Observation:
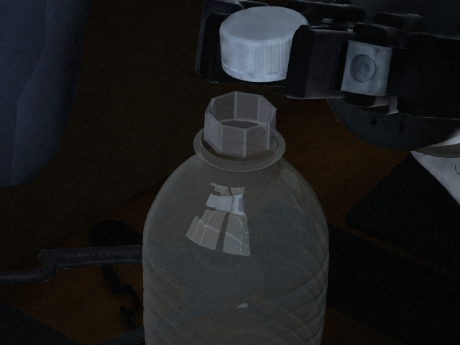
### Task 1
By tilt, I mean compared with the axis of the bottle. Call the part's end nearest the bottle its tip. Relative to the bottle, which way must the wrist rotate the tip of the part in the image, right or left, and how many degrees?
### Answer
Left, 6 degrees
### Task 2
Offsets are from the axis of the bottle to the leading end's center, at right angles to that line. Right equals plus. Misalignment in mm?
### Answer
7.5 mm
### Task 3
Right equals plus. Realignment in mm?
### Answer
-7.5 mm
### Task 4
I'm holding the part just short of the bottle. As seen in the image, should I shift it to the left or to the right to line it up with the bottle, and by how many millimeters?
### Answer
To the left, 7.5 mm
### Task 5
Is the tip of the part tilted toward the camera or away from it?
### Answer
toward
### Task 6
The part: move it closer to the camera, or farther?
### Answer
Closer
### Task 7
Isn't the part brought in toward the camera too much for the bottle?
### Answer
No
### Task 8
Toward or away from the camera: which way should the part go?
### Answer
Toward the camera
